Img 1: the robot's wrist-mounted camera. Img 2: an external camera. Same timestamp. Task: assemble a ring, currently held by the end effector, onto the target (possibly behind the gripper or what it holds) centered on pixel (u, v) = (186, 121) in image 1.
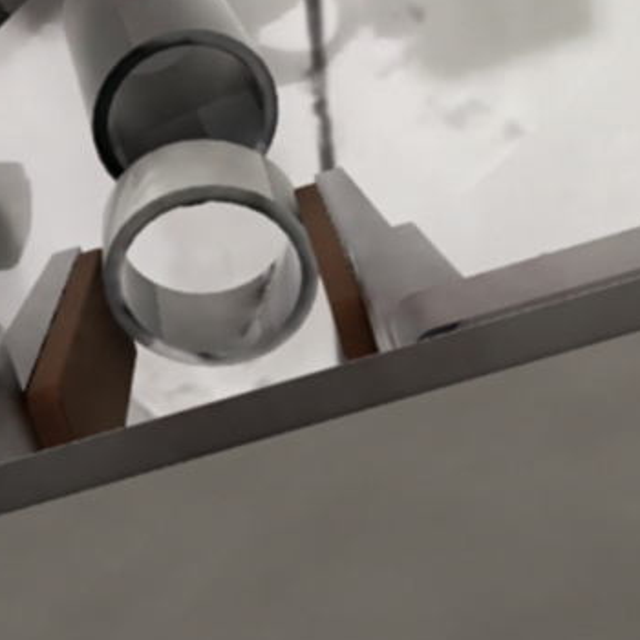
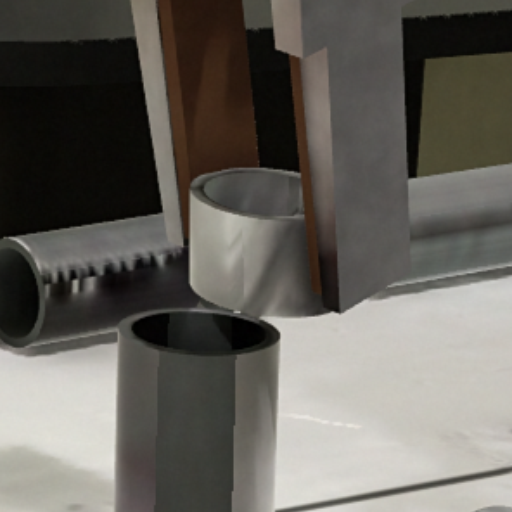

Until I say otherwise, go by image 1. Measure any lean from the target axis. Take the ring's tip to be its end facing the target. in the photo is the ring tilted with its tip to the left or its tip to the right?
right
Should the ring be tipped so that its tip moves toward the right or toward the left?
Its tip should move toward the left.
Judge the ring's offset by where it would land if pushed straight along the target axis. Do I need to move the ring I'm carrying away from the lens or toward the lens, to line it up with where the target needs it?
I need to move it toward the lens.
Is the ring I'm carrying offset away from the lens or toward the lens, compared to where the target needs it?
It's offset away from the lens.
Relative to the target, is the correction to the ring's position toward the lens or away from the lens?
Toward the lens
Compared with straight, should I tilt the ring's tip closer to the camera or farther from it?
Closer to the camera.
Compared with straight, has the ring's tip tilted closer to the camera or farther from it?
Farther from the camera.
